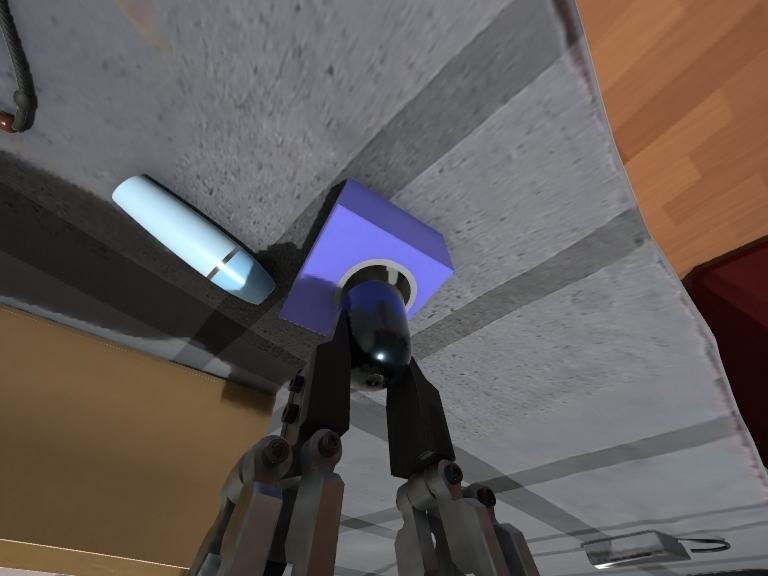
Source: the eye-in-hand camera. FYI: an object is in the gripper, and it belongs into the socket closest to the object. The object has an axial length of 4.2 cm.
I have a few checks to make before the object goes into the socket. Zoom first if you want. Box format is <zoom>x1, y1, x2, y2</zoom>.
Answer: <zoom>270, 230, 480, 440</zoom>
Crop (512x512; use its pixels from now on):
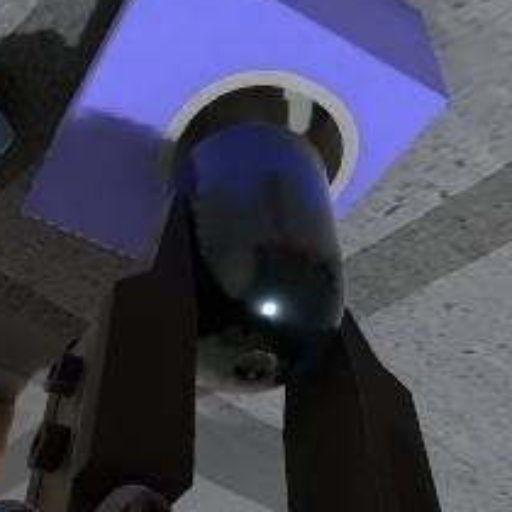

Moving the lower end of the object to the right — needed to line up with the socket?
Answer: Yes

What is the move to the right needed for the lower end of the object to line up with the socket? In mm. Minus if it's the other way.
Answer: 1.8

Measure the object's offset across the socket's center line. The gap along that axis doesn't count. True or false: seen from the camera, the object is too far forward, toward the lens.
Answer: False

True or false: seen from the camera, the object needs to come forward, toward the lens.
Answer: True

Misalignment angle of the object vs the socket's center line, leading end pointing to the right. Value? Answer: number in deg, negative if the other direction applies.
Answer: -6

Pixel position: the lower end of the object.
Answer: [244, 192]

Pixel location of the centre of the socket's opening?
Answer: [256, 163]

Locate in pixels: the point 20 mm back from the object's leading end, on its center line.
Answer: [249, 264]

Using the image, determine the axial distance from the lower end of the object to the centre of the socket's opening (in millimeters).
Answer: 7.8

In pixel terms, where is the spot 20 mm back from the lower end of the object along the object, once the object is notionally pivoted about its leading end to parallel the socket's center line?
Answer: [238, 263]

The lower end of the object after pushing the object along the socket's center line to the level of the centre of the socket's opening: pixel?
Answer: [247, 168]
